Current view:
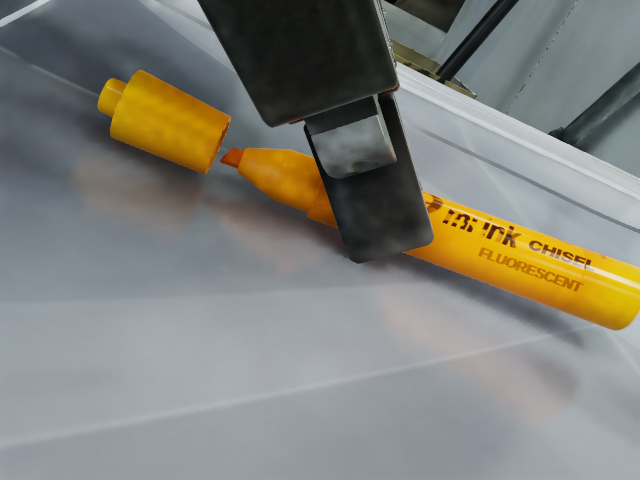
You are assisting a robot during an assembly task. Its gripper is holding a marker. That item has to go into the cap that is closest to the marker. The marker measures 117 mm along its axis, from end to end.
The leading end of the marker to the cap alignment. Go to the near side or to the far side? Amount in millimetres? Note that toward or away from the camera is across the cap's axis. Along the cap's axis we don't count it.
Unclear from this view: somewhere between 15.0 mm to the near side and 0.0 mm. A closer look or another angle would help.
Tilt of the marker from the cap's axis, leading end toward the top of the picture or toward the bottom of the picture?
down
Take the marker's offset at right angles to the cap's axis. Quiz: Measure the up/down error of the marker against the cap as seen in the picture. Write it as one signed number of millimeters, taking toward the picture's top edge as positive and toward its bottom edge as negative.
-1.7 mm
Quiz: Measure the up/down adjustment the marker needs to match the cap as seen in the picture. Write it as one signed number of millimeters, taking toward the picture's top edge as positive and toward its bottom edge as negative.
+1.7 mm
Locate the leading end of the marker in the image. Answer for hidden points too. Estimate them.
(222,155)
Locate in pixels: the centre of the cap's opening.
(218,146)
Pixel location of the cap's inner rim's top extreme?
(229,121)
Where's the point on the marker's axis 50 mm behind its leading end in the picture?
(401,219)
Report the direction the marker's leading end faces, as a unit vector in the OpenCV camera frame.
[-0.94, -0.33, -0.08]
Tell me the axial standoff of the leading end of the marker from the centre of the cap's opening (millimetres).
1.6 mm
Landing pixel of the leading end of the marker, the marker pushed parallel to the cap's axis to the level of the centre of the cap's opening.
(217,152)
